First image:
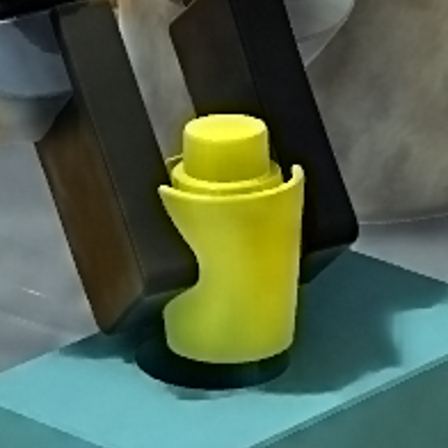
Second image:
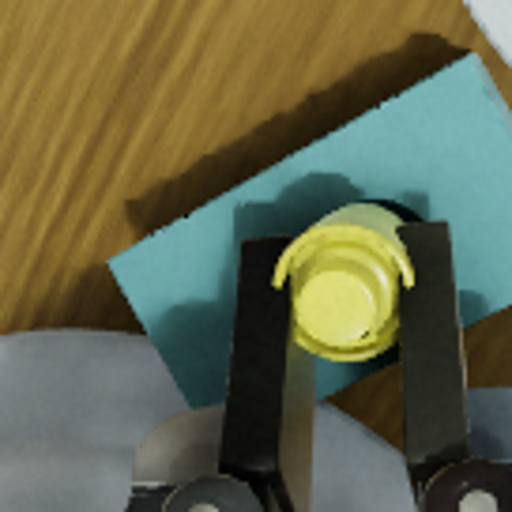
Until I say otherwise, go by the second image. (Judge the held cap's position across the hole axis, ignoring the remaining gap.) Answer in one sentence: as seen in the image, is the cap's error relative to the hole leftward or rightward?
Its error is leftward.

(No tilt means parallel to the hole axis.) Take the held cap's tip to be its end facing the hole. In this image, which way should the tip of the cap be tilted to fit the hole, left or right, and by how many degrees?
Right, 2 degrees

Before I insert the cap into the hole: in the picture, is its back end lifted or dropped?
Dropped

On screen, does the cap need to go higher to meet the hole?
No

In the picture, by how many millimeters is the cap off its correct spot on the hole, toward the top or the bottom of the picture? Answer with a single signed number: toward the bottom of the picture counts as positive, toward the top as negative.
-1.5 mm
